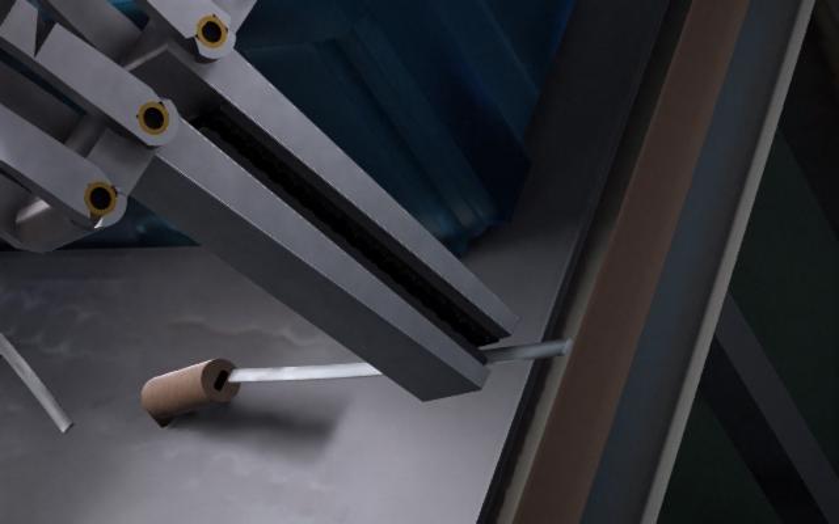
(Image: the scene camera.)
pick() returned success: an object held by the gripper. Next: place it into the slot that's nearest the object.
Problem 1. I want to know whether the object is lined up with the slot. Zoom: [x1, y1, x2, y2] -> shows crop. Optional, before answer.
[150, 310, 290, 450]
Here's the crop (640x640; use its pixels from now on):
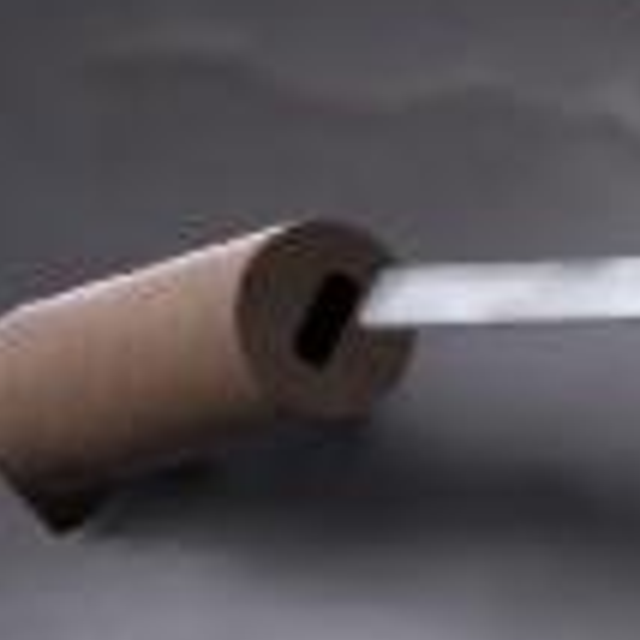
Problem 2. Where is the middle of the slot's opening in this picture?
(326, 318)
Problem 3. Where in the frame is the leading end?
(378, 299)
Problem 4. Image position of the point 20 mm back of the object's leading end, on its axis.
(588, 281)
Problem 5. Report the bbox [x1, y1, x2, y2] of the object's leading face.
[358, 268, 399, 332]
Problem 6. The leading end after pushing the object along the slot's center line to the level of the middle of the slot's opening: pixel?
(356, 306)
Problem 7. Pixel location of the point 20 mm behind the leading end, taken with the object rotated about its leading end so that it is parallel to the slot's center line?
(550, 249)
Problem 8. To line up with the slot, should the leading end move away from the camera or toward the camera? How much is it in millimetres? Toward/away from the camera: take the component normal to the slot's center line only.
Toward, 2 mm
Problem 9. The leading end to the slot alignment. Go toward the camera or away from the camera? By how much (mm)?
Toward, 2 mm
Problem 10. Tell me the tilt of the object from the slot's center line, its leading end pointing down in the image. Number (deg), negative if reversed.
-6
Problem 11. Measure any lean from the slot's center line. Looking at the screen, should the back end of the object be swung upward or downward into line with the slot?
upward
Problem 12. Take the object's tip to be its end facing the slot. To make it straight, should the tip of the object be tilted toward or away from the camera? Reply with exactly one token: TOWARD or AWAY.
AWAY
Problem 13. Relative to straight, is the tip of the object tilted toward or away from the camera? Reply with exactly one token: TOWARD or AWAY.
TOWARD
